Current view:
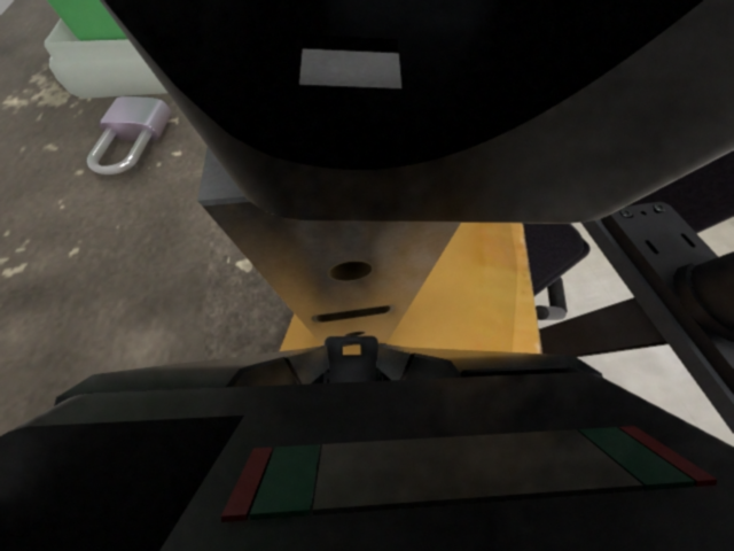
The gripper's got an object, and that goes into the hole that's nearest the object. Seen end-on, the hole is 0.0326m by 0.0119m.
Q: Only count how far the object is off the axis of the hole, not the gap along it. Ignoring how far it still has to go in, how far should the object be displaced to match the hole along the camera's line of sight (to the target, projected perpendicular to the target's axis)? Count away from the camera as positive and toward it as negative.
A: -8 mm
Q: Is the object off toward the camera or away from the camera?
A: away from the camera
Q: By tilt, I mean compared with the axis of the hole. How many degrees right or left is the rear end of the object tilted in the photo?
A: 6° left.
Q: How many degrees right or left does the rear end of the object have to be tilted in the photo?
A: 6° right.
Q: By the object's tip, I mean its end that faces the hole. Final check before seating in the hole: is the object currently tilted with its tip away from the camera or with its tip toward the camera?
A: It is tilted with its tip 2° toward the camera.
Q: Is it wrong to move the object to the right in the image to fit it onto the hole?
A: No
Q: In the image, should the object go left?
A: No
